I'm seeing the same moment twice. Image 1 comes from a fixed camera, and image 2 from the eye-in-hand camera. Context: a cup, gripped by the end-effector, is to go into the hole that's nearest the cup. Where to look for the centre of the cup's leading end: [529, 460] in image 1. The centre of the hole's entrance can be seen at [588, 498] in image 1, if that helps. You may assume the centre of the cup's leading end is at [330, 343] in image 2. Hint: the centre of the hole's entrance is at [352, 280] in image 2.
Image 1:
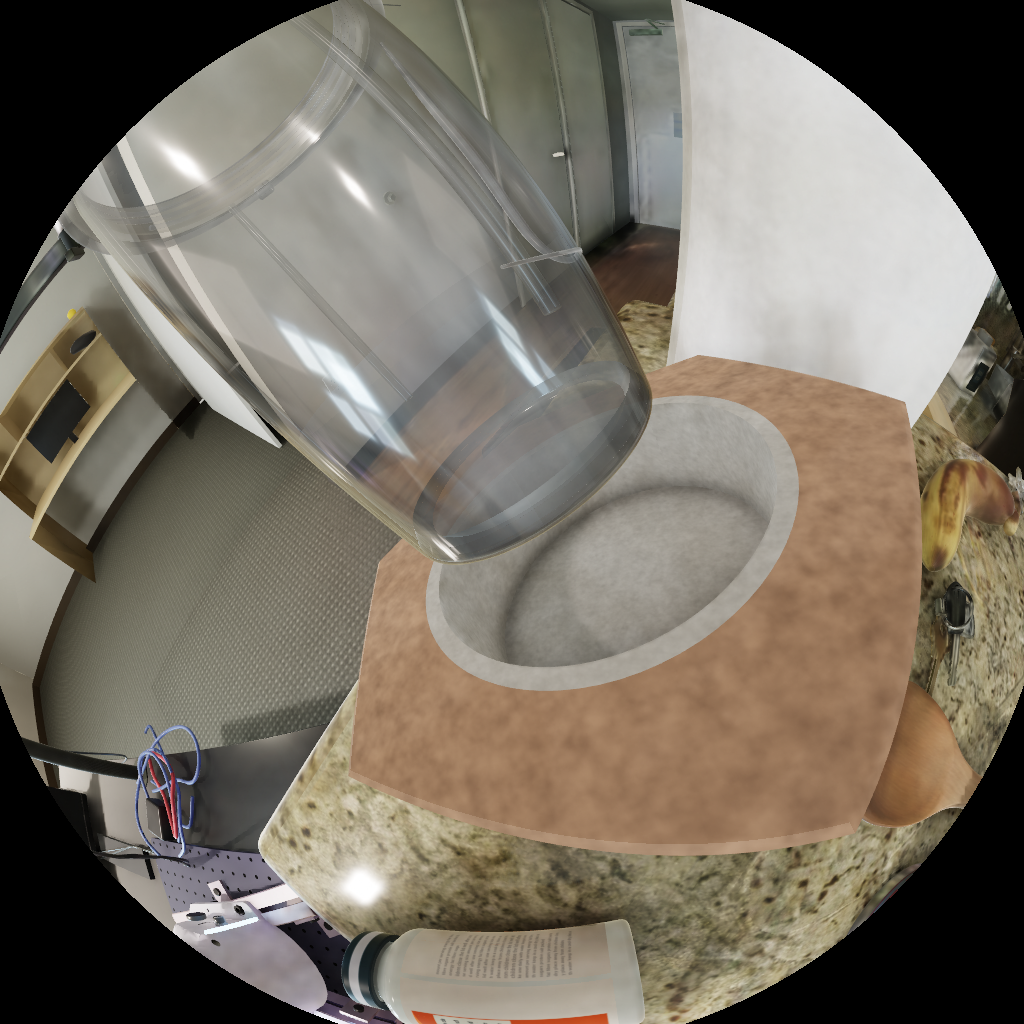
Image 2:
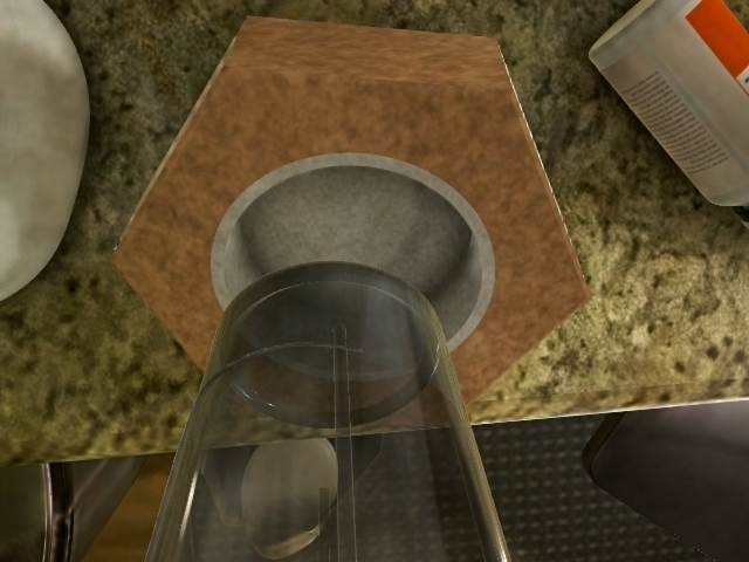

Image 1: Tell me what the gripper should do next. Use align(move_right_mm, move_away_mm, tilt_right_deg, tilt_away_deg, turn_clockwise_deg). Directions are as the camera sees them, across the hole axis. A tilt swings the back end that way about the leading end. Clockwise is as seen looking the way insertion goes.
align(7.2, -20.4, 5, 0, 0)
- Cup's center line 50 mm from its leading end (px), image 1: [403, 304]
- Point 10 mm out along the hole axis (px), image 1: [567, 462]
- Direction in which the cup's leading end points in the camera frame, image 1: [0.59, 0.68, 0.44]
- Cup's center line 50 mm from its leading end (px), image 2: [331, 476]
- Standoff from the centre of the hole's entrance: 6.5 mm
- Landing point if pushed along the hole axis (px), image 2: [331, 329]
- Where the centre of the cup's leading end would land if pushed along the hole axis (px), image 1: [541, 479]
